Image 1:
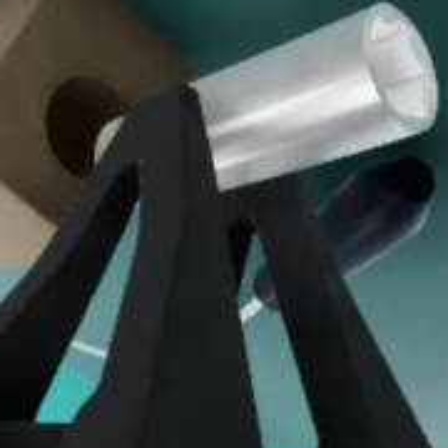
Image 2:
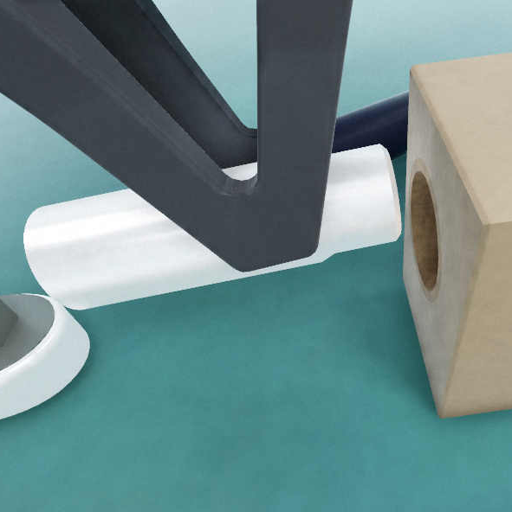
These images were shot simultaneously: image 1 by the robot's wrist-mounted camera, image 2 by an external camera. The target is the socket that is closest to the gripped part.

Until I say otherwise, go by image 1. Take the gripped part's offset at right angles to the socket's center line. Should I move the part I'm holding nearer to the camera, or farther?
I should move it nearer.
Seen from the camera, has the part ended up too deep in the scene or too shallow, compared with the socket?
Too deep
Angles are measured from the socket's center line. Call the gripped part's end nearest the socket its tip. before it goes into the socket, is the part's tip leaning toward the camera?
yes
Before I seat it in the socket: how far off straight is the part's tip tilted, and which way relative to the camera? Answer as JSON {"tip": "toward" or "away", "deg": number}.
{"tip": "toward", "deg": 2}
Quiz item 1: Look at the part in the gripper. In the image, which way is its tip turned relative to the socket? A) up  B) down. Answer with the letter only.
B
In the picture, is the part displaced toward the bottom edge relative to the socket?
Yes
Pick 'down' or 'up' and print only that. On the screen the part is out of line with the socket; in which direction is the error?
down
